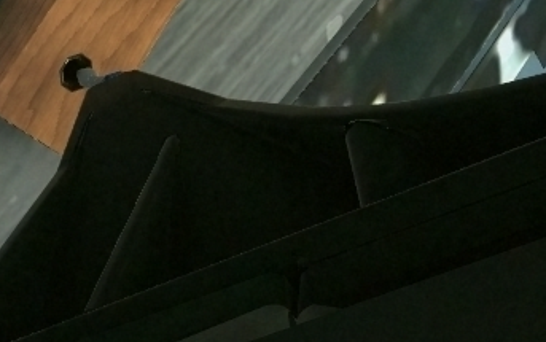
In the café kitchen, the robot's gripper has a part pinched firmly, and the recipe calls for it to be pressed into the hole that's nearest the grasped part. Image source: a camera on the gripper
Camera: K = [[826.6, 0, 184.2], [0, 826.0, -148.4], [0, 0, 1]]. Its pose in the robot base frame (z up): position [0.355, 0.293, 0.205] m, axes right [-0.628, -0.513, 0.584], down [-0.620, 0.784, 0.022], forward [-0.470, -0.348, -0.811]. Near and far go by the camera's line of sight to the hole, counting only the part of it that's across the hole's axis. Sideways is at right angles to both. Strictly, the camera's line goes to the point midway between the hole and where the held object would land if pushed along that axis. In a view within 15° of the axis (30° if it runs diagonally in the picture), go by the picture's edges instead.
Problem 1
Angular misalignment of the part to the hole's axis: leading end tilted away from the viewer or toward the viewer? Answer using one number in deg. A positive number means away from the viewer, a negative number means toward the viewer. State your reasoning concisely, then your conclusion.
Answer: If it were straight, the part would be seen about 32° from end-on
It's seen about 32° from end-on
Its rear end leans 32 - 32 = 0°
Answer: 0

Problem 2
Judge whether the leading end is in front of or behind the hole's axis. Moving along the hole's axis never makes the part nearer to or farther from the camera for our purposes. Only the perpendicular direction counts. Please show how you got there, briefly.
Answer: Leading end at [79, 73], hole at [76, 72]
Gap along the axis ≈ 5.4 mm
Pushed straight in, it lands at [68, 67]
Its miss has a component of 9.2 px toward the viewer
Scale that way ≈ 3.45 px/mm
Offset = 9.2 / 3.45 = 2.7 mm
Answer: In front

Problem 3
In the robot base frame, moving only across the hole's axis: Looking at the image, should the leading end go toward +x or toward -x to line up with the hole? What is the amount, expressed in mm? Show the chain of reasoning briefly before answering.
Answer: Move toward the bottom of the picture ≈ 0.2 mm, along [-0.13, 0.99, 0.00]
Move away from the viewer ≈ 2.7 mm, along [-0.99, -0.13, 0.00]
x: 0.2 × -0.13 + 2.7 × -0.99 = -2.7 mm
Answer: 2.7 mm -x

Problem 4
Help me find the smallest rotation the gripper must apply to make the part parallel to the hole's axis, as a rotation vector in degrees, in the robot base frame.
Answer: [1, -1, 0]

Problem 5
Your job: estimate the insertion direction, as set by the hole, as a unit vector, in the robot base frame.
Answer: [0.00, 0.00, -1.00]
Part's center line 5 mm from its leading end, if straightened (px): [89, 78]
